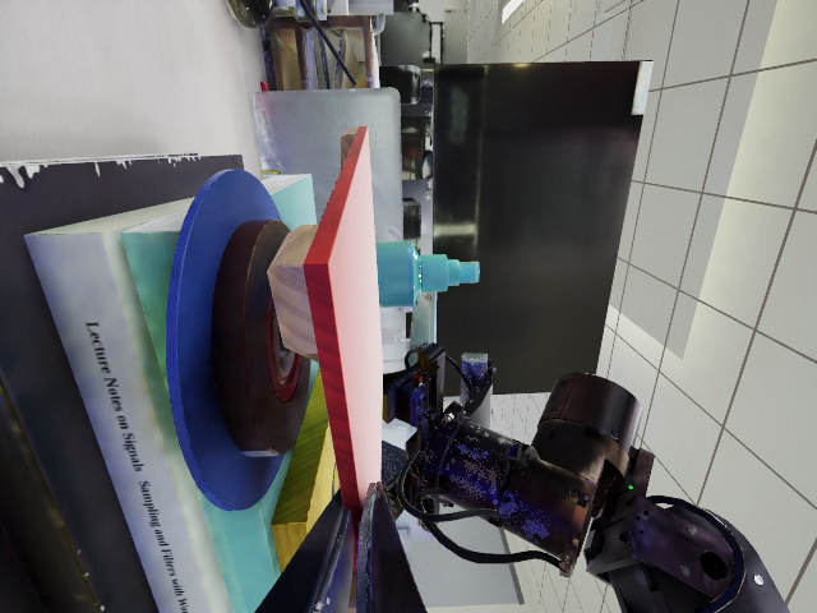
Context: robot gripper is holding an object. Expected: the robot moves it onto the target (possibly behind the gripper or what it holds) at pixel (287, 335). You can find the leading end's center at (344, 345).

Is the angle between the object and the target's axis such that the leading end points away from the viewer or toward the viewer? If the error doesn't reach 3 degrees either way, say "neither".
neither

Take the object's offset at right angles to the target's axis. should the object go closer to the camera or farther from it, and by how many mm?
farther from the camera, 19.6 mm

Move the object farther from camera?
Yes

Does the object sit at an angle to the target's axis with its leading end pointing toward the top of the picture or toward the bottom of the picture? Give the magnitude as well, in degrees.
0 degrees
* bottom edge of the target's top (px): (288, 451)
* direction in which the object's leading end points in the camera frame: [-1.00, 0.03, -0.02]
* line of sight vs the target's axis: 75 degrees
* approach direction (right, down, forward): [-1.00, 0.03, -0.02]
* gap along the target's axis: 26.4 mm
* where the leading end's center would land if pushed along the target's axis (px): (272, 348)
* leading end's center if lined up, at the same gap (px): (350, 333)
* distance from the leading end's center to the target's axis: 20.2 mm
